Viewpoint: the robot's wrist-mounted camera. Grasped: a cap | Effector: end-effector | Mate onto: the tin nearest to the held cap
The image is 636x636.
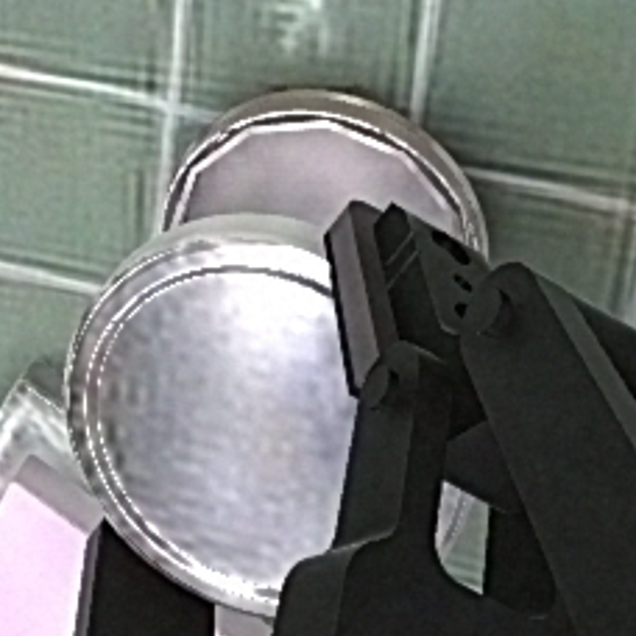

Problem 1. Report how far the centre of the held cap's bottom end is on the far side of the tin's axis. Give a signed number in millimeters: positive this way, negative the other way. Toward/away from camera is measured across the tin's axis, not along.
+4.0

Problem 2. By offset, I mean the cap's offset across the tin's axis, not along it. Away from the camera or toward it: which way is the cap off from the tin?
away

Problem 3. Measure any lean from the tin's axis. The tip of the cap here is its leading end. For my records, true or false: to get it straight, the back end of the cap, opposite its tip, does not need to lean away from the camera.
False

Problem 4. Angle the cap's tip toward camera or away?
toward

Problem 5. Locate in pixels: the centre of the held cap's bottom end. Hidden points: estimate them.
[269, 404]

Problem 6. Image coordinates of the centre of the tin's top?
[313, 262]

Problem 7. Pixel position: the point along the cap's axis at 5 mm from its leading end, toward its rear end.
[262, 421]

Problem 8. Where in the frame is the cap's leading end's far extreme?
[215, 565]

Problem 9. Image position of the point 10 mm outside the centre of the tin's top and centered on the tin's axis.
[304, 289]

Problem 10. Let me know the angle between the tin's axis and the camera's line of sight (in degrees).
31 degrees

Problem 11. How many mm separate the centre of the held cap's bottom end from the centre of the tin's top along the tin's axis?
39.5 mm

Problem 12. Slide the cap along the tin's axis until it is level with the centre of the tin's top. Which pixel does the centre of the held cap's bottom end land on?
[310, 280]
